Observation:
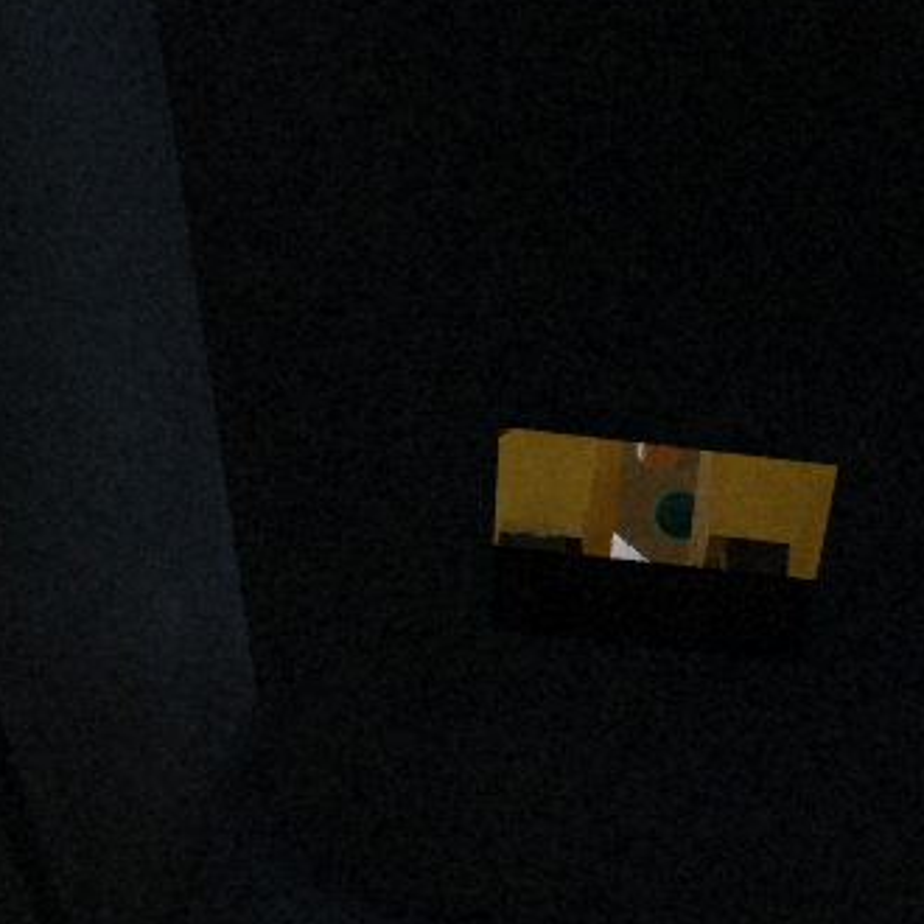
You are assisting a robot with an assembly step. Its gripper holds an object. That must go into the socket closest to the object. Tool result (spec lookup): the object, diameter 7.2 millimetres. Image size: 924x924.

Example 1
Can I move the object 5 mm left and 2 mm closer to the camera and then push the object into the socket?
No. That move goes the wrong way. Tilt the object's tail end 6° farther from the camera, pivoting on its leading end. Move the object 5 mm right and 2 mm closer to the camera. Then guide it straight in.
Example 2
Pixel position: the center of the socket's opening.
(680, 514)
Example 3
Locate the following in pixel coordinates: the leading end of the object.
(657, 452)
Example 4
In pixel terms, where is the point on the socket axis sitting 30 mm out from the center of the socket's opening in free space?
(696, 404)
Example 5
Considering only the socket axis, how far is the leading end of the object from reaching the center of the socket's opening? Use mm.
14 mm
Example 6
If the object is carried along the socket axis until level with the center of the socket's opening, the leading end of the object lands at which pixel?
(652, 500)
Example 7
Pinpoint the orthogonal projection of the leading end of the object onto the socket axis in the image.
(687, 466)
